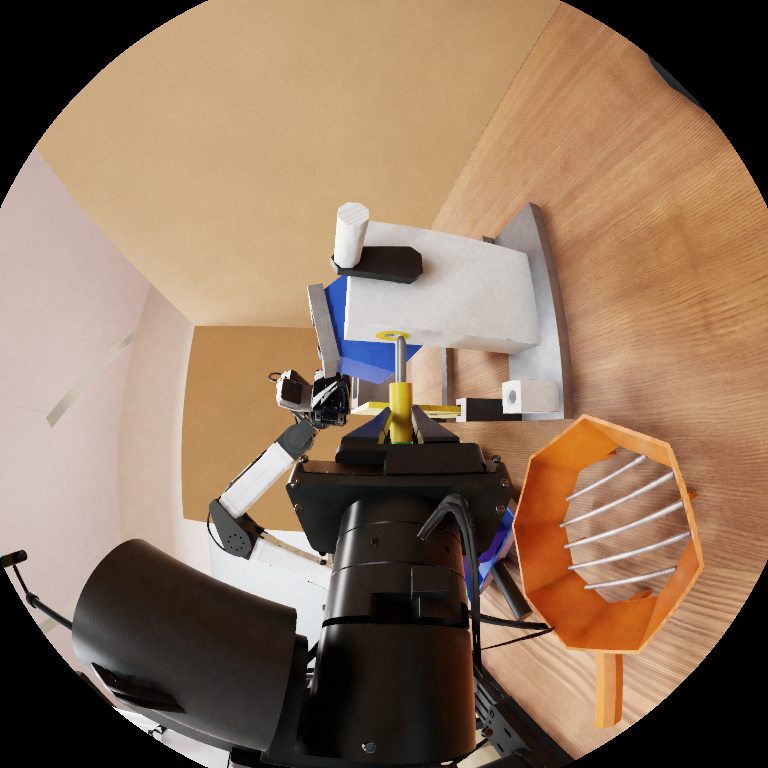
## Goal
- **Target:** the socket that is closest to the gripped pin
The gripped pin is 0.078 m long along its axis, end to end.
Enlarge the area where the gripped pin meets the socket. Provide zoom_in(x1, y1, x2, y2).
zoom_in(360, 300, 460, 400)
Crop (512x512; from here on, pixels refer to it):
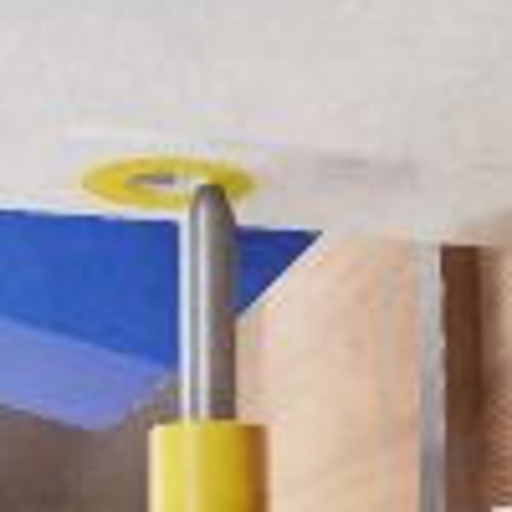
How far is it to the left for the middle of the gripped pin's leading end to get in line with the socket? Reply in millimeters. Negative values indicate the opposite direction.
6.1
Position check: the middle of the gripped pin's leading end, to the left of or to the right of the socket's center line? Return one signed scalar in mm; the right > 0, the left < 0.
6.1
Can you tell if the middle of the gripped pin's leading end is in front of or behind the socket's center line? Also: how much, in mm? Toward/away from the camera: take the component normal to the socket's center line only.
Can't tell exactly from this view: somewhere between 7.0 mm in front and 4.0 mm behind. I'd look again from closer, or from another side.
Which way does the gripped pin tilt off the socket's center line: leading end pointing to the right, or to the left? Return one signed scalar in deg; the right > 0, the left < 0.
-1
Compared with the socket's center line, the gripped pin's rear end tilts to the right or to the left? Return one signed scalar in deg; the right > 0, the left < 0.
1
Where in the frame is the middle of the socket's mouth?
[167, 184]
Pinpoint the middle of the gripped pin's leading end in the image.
[208, 186]
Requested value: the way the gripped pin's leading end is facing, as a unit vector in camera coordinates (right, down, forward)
[0.01, -0.99, 0.15]
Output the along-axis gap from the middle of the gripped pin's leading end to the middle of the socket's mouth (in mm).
0.8
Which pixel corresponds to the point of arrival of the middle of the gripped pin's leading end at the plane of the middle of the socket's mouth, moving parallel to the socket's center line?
[208, 181]
